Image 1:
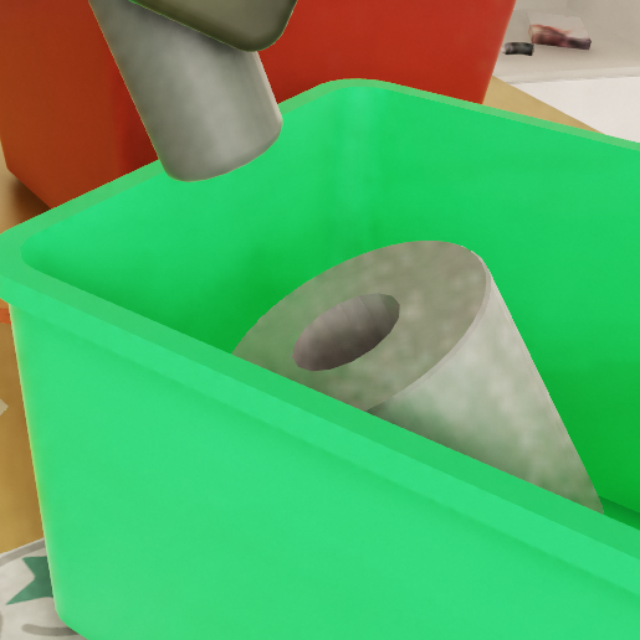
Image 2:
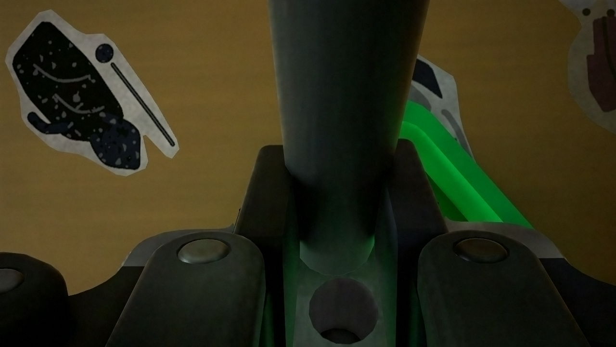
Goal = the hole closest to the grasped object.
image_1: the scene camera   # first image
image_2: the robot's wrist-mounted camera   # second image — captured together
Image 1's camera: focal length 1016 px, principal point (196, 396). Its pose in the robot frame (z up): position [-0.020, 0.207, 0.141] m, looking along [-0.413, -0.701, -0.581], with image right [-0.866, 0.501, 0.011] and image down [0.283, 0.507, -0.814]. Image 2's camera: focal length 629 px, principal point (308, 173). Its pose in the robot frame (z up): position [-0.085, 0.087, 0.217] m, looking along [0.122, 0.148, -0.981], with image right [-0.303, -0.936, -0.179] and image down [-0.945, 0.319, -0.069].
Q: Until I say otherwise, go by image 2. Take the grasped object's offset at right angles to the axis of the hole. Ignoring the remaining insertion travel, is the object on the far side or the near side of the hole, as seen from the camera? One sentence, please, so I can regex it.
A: It is on the far side.
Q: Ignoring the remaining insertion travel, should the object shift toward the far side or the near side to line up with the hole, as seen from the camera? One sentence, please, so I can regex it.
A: It should shift toward the near side.
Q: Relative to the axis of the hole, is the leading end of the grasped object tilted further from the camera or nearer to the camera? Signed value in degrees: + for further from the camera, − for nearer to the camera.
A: 8.1
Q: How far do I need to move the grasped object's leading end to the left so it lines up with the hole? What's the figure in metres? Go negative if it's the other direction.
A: -0.0037
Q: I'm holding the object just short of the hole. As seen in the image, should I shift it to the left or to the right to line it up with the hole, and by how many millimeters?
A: To the right, 3.7 mm
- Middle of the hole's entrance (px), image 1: (345, 331)
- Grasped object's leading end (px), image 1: (227, 156)
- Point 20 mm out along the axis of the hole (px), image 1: (278, 217)
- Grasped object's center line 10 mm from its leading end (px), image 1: (196, 81)
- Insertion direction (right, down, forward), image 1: [0.51, 0.73, 0.46]
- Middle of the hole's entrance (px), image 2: (343, 310)
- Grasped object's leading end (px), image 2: (333, 239)
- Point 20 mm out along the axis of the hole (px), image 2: (348, 274)
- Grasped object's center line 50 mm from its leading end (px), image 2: (341, 105)
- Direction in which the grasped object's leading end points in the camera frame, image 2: [0.02, 0.44, 0.90]
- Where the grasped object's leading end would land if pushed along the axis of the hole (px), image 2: (329, 302)
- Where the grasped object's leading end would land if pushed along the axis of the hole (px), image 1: (341, 347)
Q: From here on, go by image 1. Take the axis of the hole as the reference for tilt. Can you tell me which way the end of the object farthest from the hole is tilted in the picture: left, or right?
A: Right
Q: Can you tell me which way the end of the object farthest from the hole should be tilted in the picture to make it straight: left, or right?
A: Left
